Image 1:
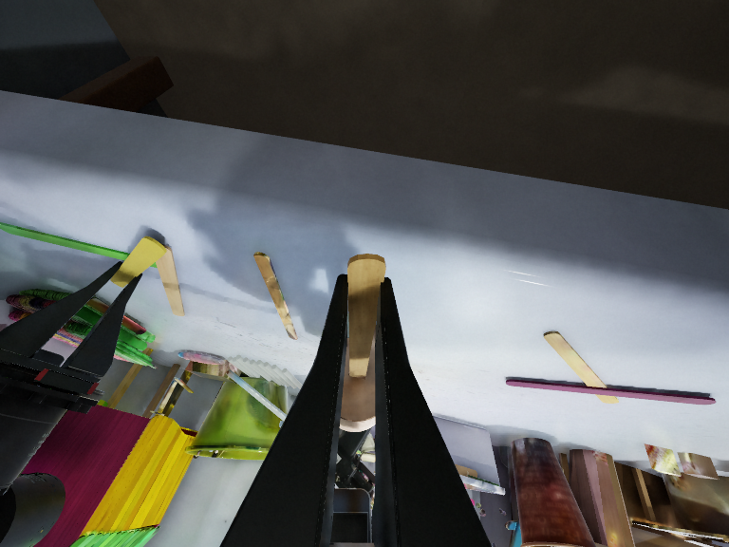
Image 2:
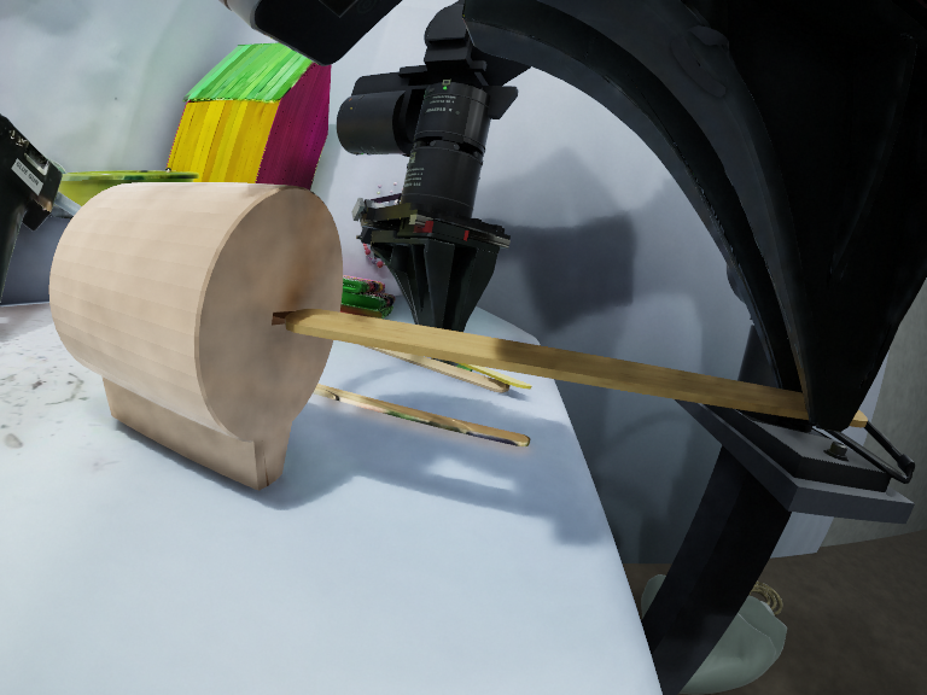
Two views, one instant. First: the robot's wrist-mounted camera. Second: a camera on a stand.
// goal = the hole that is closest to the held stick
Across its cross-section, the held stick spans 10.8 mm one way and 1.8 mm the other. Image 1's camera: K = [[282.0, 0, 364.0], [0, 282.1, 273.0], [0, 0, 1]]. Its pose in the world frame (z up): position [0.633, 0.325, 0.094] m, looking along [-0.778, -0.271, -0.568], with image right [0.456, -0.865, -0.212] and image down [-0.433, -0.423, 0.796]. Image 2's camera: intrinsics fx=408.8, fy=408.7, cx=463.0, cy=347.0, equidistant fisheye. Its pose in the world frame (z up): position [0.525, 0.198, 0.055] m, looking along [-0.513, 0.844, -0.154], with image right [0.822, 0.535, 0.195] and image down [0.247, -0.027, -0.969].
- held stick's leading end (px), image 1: (357, 375)
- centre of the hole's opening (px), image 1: (357, 375)
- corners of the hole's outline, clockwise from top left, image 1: (349, 371), (365, 375), (365, 379), (348, 375)
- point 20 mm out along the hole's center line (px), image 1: (358, 366)
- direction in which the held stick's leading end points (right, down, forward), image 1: [-0.04, 0.53, 0.84]
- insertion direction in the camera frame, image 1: [-0.05, 0.57, 0.82]
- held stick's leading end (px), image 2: (289, 317)
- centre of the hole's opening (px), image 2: (287, 317)
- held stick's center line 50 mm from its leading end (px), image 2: (524, 357)
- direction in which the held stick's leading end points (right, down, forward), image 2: [-0.98, -0.17, 0.12]
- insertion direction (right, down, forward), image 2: [-0.97, -0.21, 0.11]
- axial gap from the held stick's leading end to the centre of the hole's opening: 1 mm
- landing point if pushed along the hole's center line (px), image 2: (286, 316)
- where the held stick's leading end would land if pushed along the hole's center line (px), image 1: (357, 375)

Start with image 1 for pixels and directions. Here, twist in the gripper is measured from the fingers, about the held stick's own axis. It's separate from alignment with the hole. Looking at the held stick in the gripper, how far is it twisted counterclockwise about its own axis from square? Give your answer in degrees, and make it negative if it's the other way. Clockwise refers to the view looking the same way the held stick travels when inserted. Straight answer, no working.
2

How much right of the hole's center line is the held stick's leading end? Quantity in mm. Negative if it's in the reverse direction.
0

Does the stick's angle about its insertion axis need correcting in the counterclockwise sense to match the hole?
No.

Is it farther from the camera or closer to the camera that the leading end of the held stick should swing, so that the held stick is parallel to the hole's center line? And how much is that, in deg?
closer, 3 degrees

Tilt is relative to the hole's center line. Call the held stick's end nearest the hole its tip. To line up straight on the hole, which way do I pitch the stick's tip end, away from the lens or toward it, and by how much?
Toward the lens, 3°

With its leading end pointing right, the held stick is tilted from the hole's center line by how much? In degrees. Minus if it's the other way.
0

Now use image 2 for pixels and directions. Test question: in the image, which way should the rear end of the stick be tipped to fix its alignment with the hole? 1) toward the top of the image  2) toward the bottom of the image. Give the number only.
2

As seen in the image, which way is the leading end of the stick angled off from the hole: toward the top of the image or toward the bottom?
bottom
